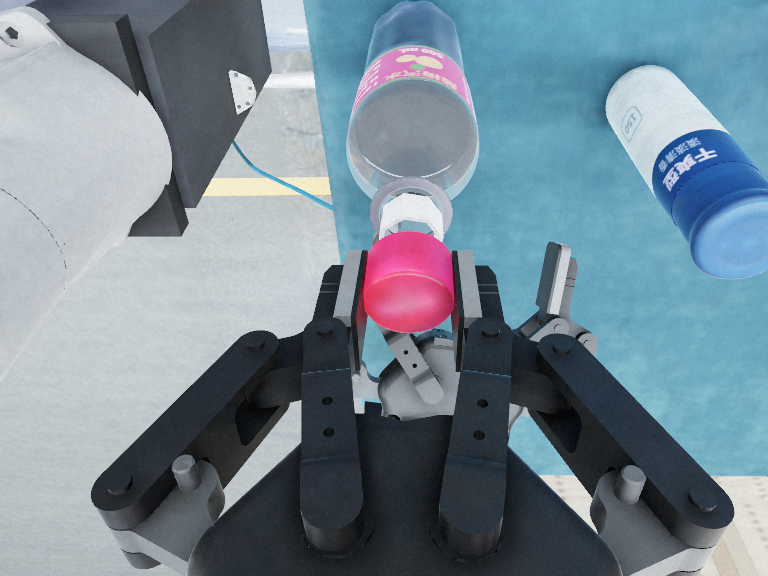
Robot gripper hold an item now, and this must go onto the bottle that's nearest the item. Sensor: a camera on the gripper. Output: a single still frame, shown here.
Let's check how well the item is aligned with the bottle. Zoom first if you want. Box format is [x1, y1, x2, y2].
[330, 170, 490, 330]
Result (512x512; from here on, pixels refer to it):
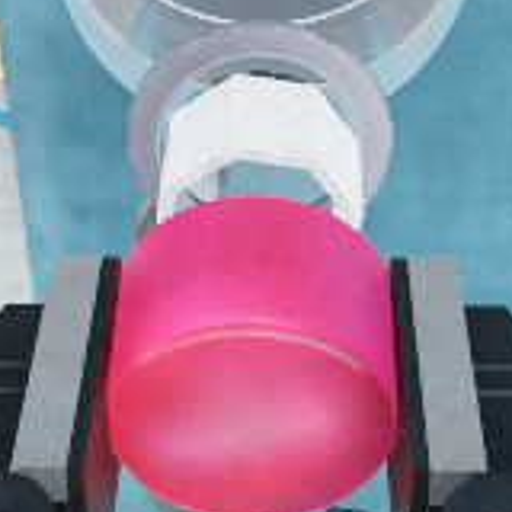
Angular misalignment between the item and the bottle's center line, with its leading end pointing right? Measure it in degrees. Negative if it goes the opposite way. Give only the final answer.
1
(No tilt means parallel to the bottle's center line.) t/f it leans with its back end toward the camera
false
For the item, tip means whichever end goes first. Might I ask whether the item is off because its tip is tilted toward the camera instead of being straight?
Yes
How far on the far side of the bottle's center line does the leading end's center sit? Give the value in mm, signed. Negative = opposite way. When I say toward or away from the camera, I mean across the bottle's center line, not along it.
-2.3
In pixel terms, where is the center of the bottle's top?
(256, 235)
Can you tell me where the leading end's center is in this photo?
(255, 304)
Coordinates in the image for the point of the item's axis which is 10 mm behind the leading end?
(252, 369)
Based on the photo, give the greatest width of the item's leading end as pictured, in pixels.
277
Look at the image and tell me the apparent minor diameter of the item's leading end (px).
205
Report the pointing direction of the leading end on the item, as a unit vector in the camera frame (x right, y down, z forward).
[0.06, -0.70, 0.71]
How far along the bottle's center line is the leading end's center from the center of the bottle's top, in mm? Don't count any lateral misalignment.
15.9 mm
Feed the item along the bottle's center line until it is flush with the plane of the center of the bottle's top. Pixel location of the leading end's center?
(256, 219)
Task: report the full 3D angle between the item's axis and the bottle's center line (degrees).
5
